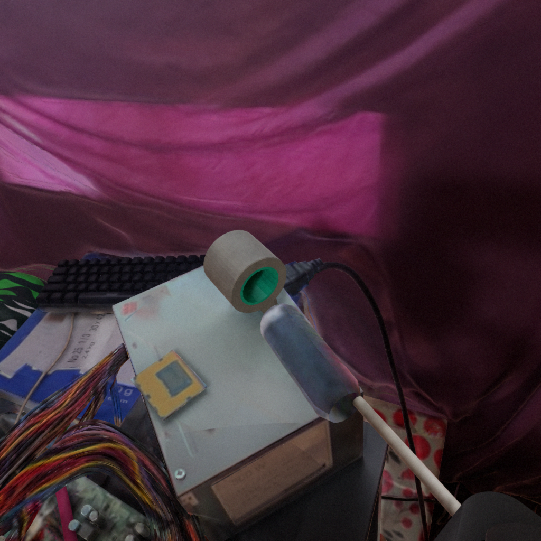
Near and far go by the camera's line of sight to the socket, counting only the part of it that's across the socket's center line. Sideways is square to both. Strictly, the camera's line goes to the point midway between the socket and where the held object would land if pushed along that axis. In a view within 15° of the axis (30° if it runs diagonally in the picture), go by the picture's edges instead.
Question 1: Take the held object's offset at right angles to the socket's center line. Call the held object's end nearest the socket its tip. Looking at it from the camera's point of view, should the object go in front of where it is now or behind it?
behind

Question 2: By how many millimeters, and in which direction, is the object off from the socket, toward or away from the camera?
14.2 mm toward the camera

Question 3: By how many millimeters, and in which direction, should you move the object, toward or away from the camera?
14.2 mm away from the camera

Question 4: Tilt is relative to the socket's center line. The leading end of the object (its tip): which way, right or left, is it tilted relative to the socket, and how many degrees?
Right, 3°

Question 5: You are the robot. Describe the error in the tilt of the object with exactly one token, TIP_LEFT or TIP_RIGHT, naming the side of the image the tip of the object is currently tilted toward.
TIP_RIGHT

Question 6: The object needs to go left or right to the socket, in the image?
Right

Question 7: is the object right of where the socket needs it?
no

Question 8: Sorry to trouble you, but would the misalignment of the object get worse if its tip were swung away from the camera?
Yes

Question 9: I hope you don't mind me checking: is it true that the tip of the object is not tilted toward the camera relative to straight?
Yes

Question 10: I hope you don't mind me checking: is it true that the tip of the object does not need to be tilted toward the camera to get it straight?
No
